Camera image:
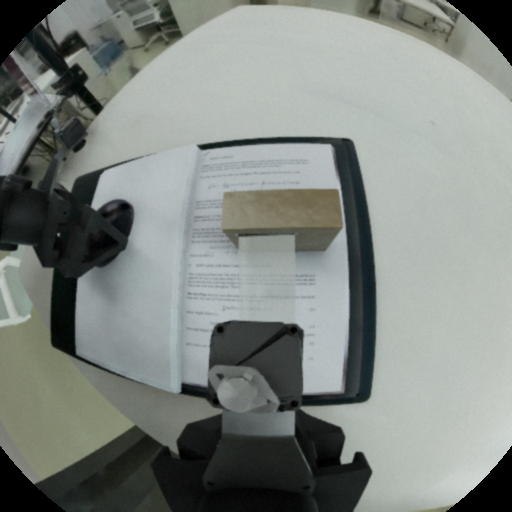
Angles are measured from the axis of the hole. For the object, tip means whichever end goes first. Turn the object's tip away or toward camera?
away
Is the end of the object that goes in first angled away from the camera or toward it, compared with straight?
toward
